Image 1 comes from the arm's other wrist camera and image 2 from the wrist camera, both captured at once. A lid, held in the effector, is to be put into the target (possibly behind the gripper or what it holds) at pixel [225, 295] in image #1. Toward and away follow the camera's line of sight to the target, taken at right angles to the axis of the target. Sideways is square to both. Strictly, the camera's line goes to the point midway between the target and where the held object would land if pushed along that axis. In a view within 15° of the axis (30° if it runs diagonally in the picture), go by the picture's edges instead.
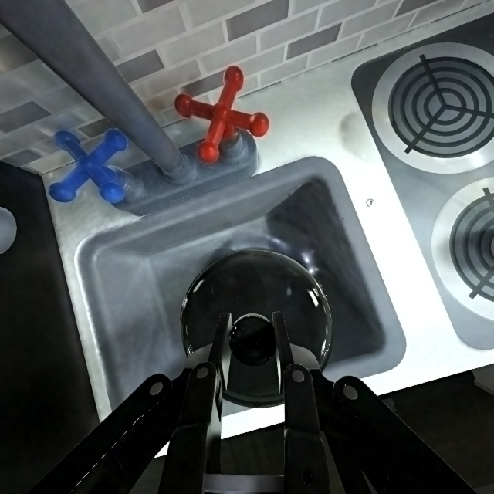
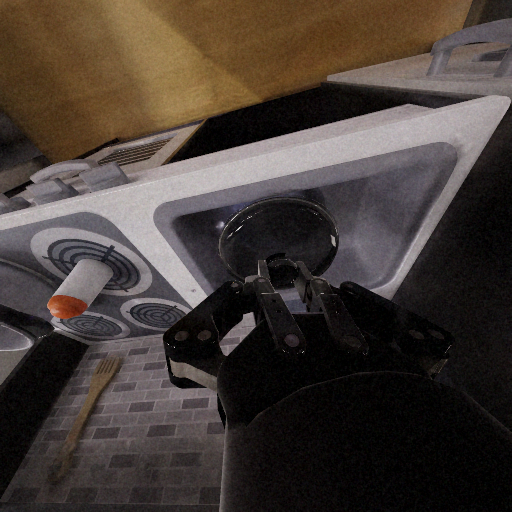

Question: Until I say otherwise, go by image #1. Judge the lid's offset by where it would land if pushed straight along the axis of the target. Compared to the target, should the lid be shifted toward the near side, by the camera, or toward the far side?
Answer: Toward the near side, 6 mm.
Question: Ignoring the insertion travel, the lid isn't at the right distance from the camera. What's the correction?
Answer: Bring it closer to the camera.
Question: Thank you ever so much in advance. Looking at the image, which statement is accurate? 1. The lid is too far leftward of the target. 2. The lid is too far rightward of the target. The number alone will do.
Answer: 2
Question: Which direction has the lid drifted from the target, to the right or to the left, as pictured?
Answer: It has drifted to the right.
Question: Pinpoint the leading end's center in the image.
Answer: x=255, y=322
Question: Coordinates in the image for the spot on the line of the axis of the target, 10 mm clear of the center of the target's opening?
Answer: x=222, y=297
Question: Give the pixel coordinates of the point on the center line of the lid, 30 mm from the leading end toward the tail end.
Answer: x=253, y=337
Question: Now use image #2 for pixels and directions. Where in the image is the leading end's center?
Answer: x=277, y=248
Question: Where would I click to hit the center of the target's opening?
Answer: x=295, y=257
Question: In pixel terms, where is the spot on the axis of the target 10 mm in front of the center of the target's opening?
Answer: x=297, y=263
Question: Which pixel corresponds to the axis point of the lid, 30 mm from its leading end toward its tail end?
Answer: x=281, y=271
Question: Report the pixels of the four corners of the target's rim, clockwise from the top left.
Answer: x=166, y=218, x=441, y=160, x=382, y=282, x=224, y=304
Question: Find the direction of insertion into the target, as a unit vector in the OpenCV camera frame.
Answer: [-0.03, -0.71, 0.70]
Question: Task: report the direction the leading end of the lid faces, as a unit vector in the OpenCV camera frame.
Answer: [-0.03, -0.71, 0.70]
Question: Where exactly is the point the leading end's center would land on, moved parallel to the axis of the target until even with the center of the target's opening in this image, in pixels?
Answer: x=276, y=243
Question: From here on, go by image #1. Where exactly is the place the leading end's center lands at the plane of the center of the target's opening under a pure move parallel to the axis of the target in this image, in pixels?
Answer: x=255, y=318
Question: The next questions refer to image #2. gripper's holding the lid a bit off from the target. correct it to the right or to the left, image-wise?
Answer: to the right
